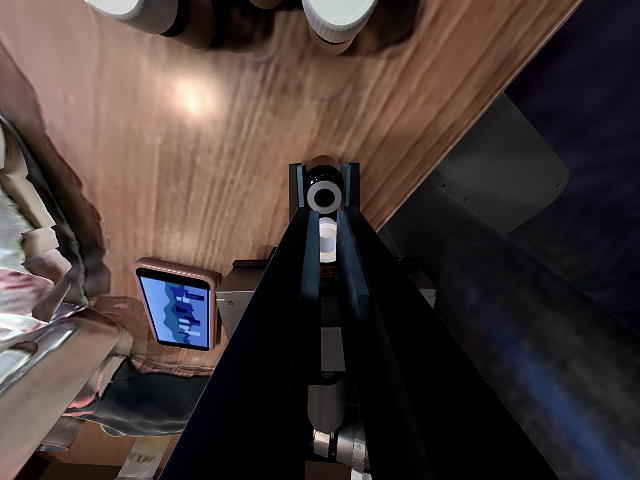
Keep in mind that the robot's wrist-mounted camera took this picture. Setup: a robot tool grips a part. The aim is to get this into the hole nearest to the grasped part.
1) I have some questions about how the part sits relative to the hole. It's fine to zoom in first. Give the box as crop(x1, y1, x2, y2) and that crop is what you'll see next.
crop(280, 160, 380, 260)
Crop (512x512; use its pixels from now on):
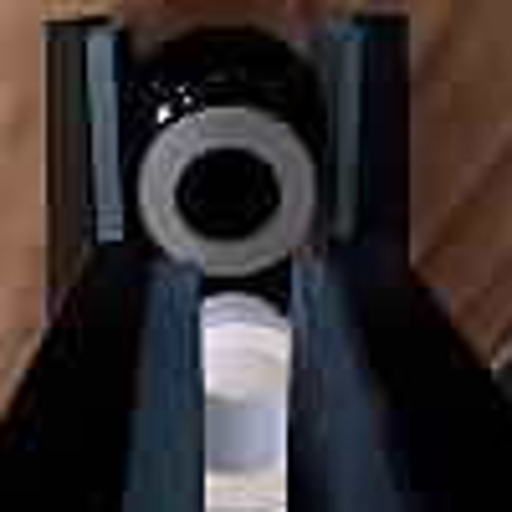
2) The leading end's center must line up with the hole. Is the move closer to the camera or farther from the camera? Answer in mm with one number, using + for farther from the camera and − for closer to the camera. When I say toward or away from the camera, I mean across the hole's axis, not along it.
0.1
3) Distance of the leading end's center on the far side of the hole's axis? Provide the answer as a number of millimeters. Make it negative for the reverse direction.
-0.1
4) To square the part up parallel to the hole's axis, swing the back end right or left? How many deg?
0.6° left
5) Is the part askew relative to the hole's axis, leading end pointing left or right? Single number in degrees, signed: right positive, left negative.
-0.6
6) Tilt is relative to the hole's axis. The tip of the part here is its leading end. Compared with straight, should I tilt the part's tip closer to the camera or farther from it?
Closer to the camera.
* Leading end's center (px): (231, 348)
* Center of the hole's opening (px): (228, 198)
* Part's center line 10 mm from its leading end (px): (235, 413)
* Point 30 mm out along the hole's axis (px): (235, 351)
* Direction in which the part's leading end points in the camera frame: [-0.01, -0.52, 0.85]
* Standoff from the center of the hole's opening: 29.7 mm
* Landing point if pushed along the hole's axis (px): (225, 197)
